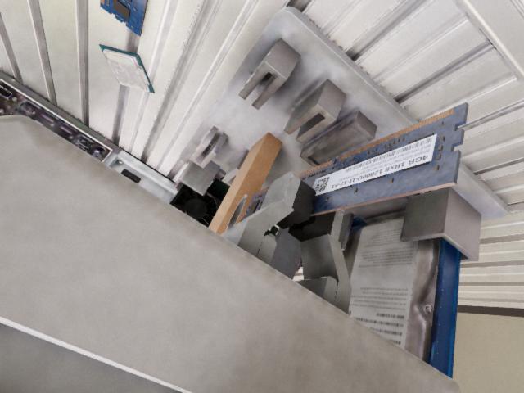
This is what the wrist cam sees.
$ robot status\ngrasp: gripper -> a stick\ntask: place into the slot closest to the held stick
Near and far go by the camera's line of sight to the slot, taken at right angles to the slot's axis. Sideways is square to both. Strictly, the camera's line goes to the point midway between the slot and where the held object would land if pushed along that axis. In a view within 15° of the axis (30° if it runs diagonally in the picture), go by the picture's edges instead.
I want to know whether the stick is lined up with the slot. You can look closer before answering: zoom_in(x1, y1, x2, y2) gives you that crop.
zoom_in(170, 90, 340, 260)
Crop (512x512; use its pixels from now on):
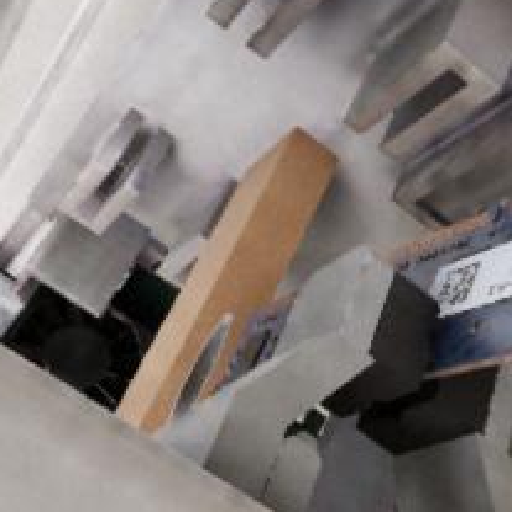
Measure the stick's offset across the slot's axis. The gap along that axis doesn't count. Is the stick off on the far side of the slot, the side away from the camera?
Yes
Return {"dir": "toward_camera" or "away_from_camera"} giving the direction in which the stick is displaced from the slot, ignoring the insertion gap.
{"dir": "away_from_camera"}
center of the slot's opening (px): (198, 375)
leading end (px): (227, 367)
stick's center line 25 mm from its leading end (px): (285, 348)
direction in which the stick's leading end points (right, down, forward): [-0.50, 0.19, 0.85]
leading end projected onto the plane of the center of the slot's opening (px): (207, 377)
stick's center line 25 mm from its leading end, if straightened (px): (283, 340)
